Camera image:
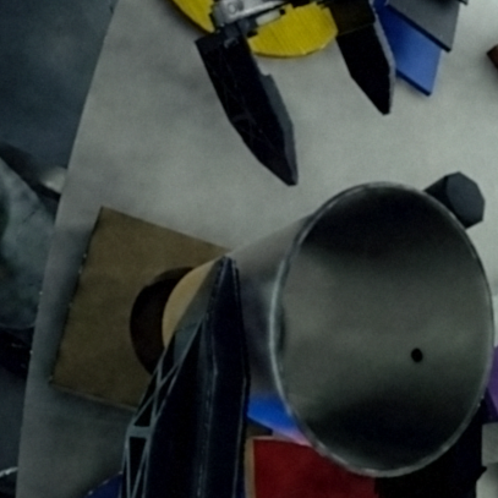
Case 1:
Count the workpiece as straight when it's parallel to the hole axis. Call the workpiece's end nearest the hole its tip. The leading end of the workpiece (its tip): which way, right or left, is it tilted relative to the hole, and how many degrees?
Left, 7°

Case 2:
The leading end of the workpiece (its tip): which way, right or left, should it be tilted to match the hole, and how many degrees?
Right, 7°

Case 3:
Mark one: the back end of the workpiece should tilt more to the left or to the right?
left

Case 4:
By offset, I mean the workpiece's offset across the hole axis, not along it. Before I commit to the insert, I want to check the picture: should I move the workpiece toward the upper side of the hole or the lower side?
Move it toward the upper side in the picture.

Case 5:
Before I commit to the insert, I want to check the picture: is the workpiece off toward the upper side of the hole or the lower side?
It's off toward the lower side in the picture.

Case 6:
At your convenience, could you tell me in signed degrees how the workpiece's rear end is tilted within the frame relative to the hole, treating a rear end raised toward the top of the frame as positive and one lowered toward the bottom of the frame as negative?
-10°
